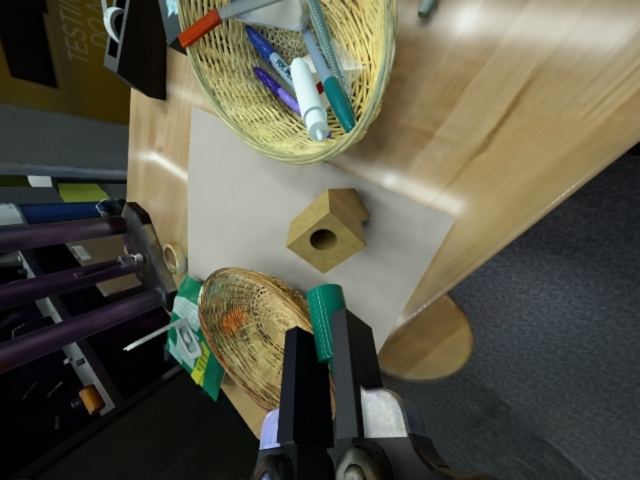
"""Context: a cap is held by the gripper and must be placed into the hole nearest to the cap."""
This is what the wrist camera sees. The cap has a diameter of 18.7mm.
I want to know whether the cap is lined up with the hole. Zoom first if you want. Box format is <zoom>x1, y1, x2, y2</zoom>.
<zoom>250, 190, 410, 350</zoom>
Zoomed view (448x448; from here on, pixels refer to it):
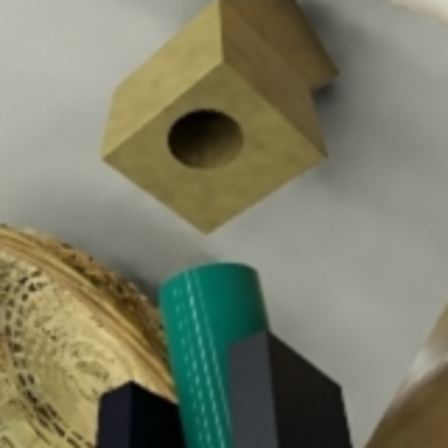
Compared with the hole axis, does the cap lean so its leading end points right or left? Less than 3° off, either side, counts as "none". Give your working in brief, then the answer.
Leading end at (209, 286)
10 mm back along its center line: (220, 340)
If it were straight, that would be at (210, 335)
The difference has a component of 10.0 px right
At about 5.85 px/mm, that's 10.0 / 5.85 = 1.7 mm
Its rear end leans asin(1.7 / 10) = 10° that way, so its leading end points left
So: Left
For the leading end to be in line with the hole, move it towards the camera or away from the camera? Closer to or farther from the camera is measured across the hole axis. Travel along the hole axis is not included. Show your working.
Leading end at (209, 286), hole at (205, 140)
Gap along the axis ≈ 49.9 mm
Pushed straight in, it lands at (206, 124)
Its miss has a component of 16.2 px towards the camera
Scale that way ≈ 3.13 px/mm
Offset = 16.2 / 3.13 = 5.2 mm
So: Away
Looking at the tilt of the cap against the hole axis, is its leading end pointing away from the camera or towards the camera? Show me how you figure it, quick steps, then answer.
If it were straight, the cap would be seen about 52° from end-on
It's seen about 66° from end-on
Its rear end leans 66 - 52 = 14° away from the camera, so its leading end points towards the camera
So: Towards
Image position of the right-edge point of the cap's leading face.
(259, 278)
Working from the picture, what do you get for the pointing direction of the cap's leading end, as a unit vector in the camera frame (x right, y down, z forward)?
[-0.17, -0.77, 0.61]
